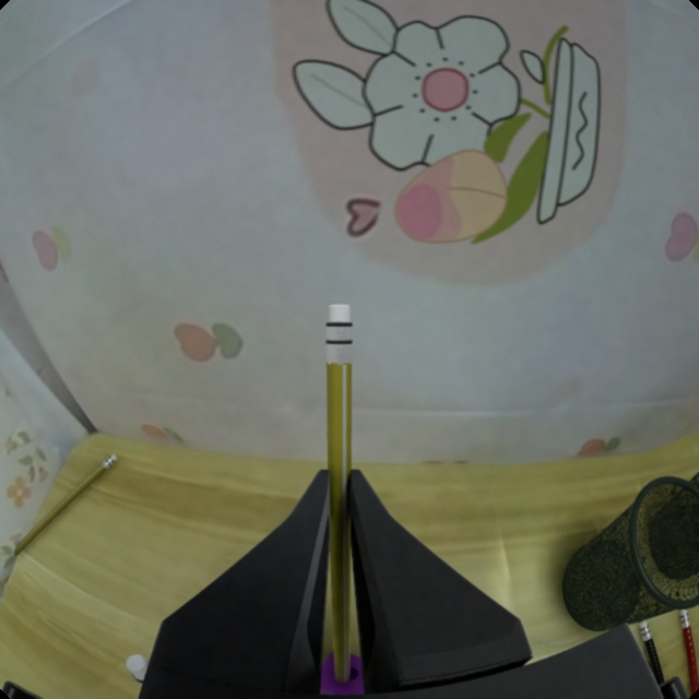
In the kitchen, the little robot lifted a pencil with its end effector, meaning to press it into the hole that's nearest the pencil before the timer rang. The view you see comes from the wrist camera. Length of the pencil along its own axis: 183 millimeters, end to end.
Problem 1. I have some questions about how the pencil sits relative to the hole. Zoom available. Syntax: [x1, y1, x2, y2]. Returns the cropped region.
[310, 589, 420, 699]
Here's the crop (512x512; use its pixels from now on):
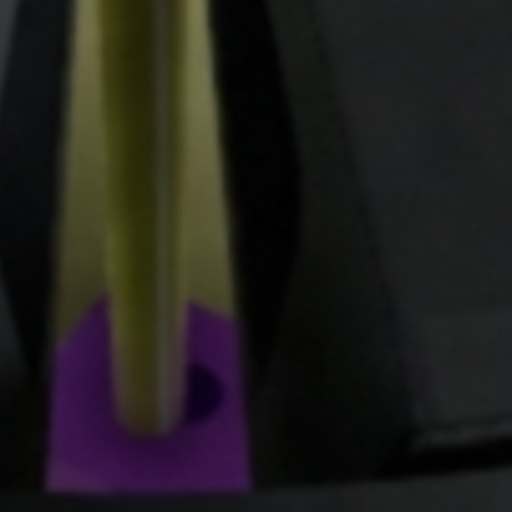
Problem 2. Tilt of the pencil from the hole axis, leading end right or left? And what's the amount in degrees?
0°
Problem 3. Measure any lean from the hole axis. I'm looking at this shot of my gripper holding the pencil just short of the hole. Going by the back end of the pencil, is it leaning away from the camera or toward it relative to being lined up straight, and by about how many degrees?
Away from the camera, 5°
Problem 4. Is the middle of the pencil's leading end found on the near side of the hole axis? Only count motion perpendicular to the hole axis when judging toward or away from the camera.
Yes
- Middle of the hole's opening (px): (186, 393)
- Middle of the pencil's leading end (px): (150, 412)
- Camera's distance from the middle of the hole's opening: 20.6 cm
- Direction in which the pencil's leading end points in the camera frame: [0.00, 1.00, 0.08]
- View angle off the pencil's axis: 29°
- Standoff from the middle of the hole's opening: 0.3 mm
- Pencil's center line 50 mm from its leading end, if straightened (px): (145, 211)
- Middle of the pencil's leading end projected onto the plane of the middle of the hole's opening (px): (150, 413)
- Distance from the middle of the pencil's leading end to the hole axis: 5.0 mm
